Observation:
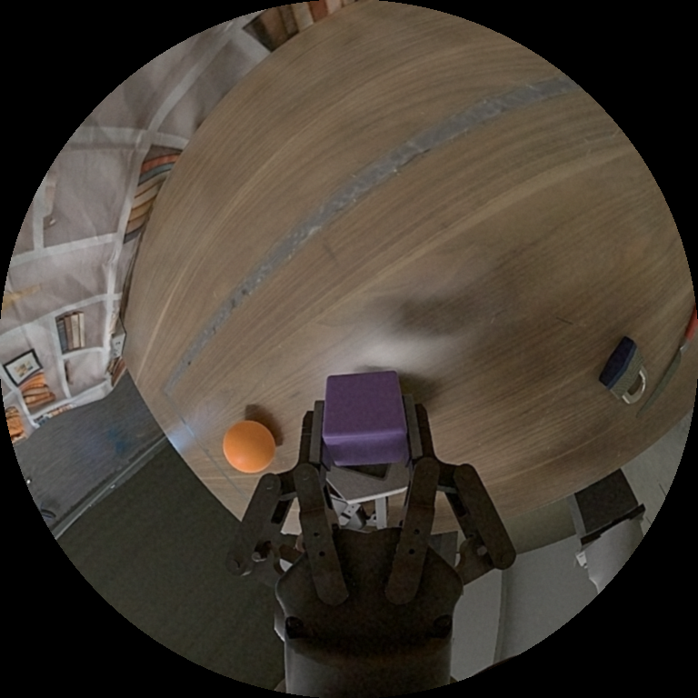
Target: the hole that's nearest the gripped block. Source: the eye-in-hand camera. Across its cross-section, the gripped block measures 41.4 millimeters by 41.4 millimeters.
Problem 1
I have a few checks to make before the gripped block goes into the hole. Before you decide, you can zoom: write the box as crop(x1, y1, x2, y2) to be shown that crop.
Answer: crop(280, 370, 440, 530)
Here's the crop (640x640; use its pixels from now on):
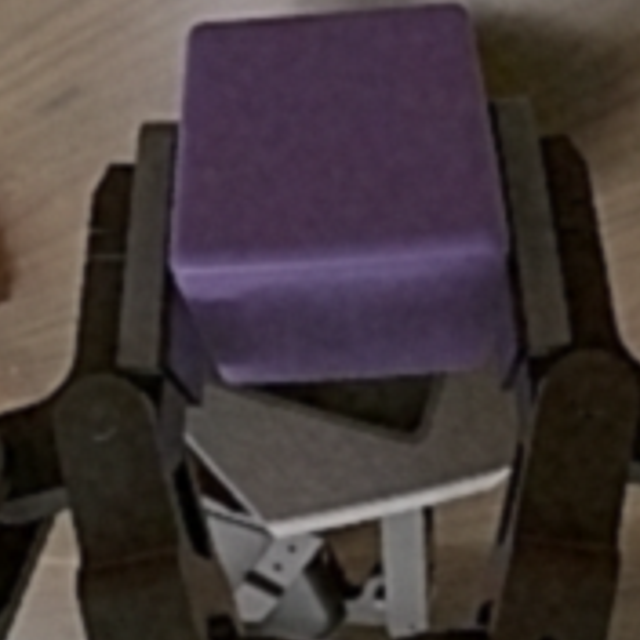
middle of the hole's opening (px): (342, 306)
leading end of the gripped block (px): (349, 266)
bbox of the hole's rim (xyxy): [201, 186, 474, 437]
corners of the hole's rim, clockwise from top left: (274, 186), (474, 237), (417, 437), (201, 373)
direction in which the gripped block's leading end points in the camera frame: [0.12, 0.74, 0.66]
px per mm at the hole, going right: 5.2
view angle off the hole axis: 18°
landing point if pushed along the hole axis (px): (351, 318)
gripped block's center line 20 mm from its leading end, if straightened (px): (347, 220)

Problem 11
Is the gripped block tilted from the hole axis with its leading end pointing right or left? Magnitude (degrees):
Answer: right, 2°

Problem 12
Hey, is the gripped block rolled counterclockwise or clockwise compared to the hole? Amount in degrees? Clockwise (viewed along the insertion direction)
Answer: counterclockwise, 20°

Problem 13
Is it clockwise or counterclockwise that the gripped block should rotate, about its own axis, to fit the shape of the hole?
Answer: clockwise

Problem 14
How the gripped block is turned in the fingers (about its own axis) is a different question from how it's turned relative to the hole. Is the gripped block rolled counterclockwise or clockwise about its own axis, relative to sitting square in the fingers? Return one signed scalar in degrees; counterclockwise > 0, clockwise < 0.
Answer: 1

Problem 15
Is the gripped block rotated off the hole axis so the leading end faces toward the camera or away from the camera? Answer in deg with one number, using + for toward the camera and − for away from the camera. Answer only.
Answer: 7

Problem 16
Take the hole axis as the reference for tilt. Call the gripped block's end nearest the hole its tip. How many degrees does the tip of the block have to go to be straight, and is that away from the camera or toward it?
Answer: 7°, away from the camera

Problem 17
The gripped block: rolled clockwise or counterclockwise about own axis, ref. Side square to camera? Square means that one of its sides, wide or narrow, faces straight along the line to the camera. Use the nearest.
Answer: clockwise
